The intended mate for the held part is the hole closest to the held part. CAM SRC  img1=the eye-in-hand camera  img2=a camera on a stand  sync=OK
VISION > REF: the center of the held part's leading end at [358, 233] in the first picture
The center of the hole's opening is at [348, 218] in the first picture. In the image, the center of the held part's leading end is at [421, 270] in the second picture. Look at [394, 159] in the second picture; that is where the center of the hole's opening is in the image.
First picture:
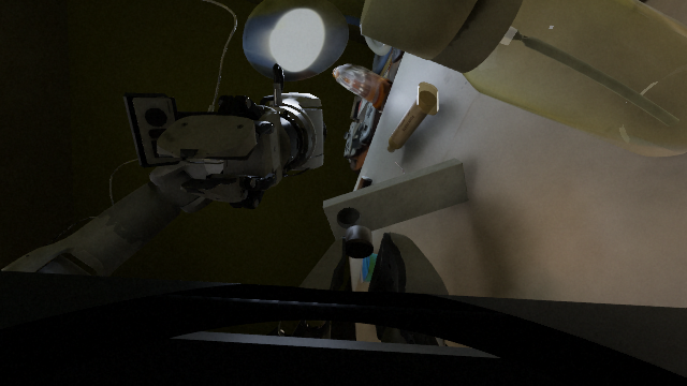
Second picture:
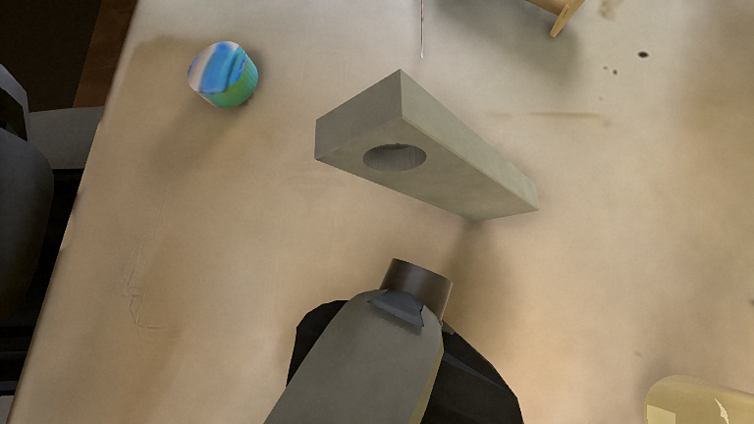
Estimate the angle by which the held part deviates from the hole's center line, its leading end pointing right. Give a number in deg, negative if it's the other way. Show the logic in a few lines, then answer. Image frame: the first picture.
Leading end at [358, 233]
10 mm back along its center line: [358, 249]
If it were straight, that would be at [360, 243]
The difference has a component of 3.4 px left
At about 1.9 px/mm, that's 3.4 / 1.9 = 1.8 mm
Its back end leans asin(1.8 / 10) = 10° that way, so its leading end points right
=> 10
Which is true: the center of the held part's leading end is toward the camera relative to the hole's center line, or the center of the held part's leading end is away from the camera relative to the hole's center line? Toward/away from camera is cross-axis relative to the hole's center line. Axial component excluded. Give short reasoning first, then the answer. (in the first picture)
The first picture: leading end at [358, 233], hole at [348, 218]
The second picture: leading end at [421, 270], hole at [394, 159]
Let g be the gap along the axis, d the offset away from the first picture's camera, and s the offset to the right in the first picture
s ≈ 4.1 mm
In the first picture it looks 9.3 mm out along the axis: 0.47 g + 0.88 d - 0.02 s = 9.3
In the second picture it looks 25.6 mm out along the axis: 0.9 g + 0.21 d + 0.37 s = 25.6
Solving: g = 27.7 mm, d = -4.1 mm
=> Toward
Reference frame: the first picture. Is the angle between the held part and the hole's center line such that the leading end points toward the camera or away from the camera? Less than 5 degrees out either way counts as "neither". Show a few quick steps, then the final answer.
If it were straight, the held part would be seen about 31° from end-on
It's seen about 53° from end-on
Its back end leans 53 - 31 = 22° away from the camera, so its leading end points toward the camera
=> Toward
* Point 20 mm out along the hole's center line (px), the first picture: [351, 234]
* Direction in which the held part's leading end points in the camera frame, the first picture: [0.07, -0.70, 0.71]
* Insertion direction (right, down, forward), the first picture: [-0.05, -0.38, 0.92]
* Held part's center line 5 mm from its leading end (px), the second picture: [413, 291]
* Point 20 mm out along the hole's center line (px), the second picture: [396, 237]
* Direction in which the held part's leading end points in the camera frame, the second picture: [0.38, -0.90, 0.21]
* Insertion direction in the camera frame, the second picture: [-0.01, -0.96, 0.27]
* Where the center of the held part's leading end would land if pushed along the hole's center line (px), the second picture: [415, 161]
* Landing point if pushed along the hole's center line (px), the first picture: [354, 212]
